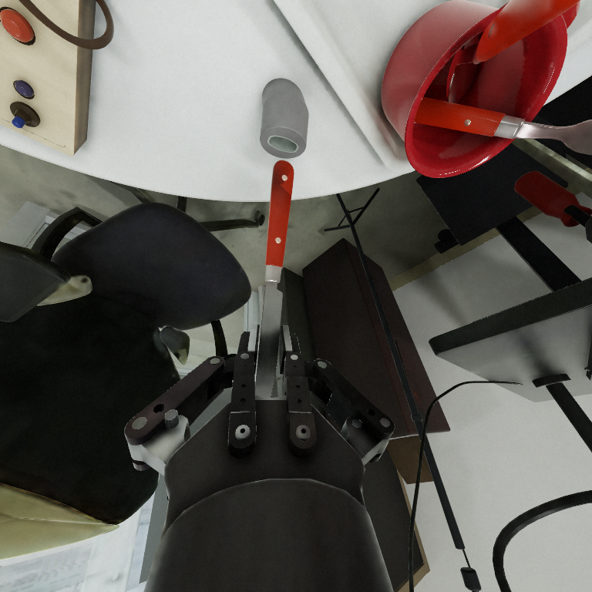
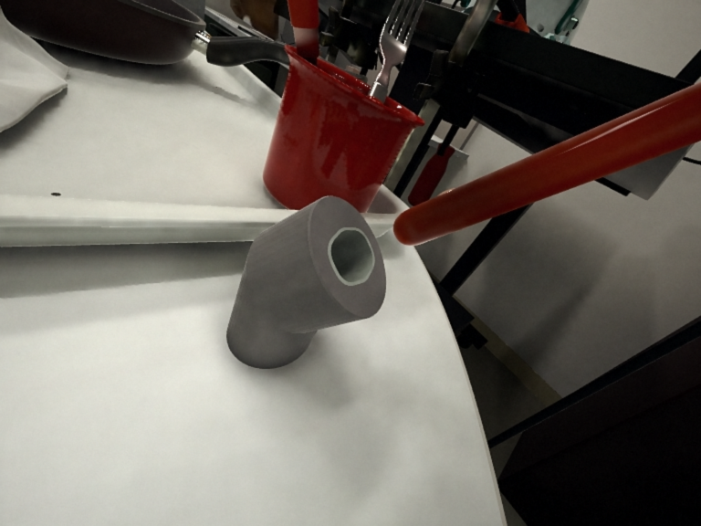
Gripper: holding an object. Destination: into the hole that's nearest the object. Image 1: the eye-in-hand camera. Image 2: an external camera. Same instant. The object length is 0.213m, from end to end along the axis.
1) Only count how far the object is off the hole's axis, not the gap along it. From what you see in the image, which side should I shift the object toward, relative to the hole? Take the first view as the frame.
The left
